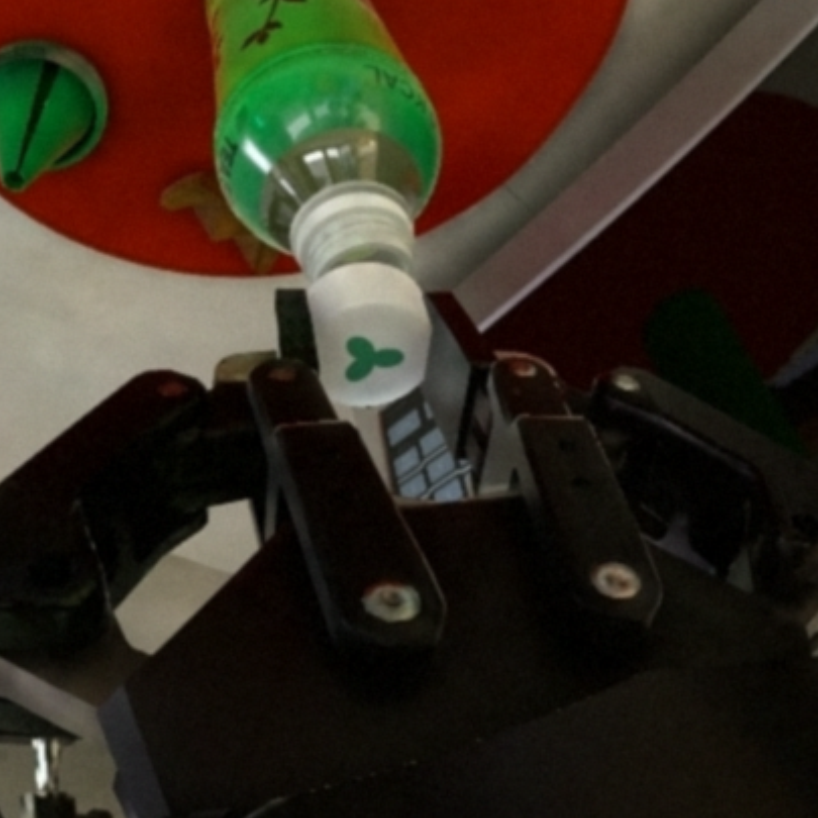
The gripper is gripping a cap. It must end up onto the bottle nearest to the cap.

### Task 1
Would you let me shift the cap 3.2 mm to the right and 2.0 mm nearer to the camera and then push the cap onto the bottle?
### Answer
No. Swing the cap's rear end 9° further from the camera, pivoting on its leading end. Then make that move, and slide it straight on.
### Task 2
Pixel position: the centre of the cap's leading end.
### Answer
[361, 314]
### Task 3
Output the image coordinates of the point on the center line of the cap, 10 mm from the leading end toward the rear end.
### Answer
[366, 341]
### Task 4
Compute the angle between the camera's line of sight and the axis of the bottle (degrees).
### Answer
44
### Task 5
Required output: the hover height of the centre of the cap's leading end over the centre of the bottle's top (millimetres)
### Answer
7.8
